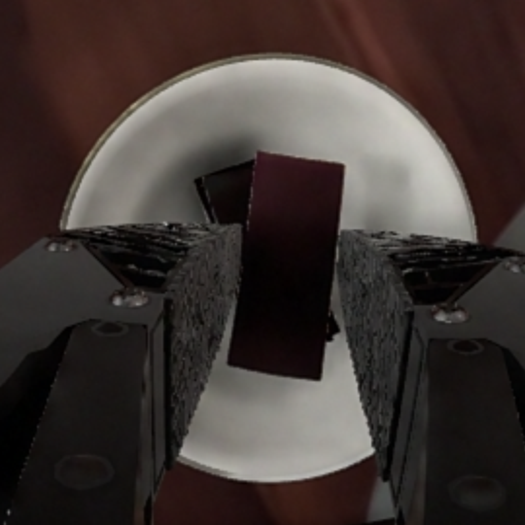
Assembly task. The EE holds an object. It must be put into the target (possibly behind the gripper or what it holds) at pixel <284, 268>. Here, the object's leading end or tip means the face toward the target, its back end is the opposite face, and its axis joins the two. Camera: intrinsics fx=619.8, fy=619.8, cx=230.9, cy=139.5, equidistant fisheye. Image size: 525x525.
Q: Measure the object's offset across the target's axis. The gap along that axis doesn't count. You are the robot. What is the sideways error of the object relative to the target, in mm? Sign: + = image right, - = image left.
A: -1.0 mm

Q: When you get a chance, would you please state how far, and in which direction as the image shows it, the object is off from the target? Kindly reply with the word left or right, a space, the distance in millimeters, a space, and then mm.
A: left 1.0 mm

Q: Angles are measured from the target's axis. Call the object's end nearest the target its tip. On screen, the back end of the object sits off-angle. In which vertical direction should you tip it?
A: Down

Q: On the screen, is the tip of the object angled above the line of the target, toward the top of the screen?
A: No

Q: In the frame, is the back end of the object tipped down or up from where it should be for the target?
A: up

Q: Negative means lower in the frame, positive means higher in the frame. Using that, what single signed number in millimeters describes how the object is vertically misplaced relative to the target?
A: +1.0 mm

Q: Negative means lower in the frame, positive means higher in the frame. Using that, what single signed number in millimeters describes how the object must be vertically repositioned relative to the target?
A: -1.0 mm

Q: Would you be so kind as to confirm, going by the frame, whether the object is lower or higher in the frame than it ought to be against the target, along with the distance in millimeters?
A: Higher, 1.0 mm

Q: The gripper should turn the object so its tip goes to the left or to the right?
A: So the tip goes to the left.

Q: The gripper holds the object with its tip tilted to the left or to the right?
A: The tip is tilted to the right.
